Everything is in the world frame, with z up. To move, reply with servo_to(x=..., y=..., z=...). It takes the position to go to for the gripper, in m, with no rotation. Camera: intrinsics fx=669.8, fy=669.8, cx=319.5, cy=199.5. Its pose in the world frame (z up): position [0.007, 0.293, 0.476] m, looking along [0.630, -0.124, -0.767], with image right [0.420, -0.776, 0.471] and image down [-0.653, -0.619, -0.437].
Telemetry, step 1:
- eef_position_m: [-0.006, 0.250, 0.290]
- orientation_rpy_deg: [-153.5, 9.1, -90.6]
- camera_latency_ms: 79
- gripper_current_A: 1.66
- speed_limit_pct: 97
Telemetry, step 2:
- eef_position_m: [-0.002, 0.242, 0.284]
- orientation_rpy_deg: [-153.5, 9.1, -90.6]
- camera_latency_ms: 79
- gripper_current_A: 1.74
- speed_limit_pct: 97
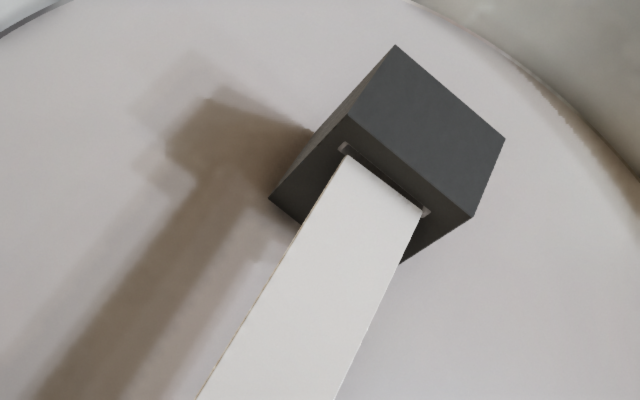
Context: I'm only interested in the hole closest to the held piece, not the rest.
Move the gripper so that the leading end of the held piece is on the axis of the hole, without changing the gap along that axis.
servo_to(x=-0.002, y=0.243, z=0.284)

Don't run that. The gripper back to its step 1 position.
servo_to(x=-0.006, y=0.250, z=0.290)
